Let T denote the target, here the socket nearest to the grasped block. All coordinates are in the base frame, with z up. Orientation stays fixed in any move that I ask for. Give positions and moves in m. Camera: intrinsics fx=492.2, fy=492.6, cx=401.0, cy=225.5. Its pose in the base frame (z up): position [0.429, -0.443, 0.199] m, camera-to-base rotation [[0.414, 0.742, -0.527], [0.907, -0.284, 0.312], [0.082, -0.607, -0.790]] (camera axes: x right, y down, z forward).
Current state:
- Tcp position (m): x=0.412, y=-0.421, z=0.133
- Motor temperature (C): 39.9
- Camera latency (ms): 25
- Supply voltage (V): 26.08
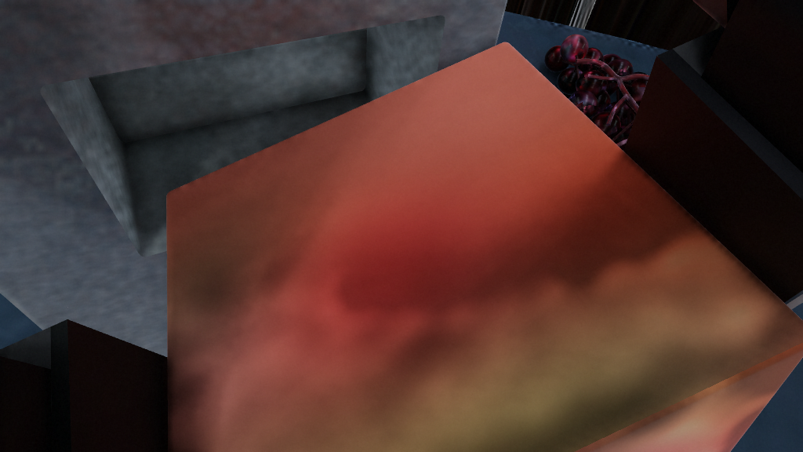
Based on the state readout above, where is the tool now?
x=0.412, y=-0.421, z=0.133

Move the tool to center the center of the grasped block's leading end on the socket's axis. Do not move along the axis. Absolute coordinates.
x=0.412, y=-0.433, z=0.137
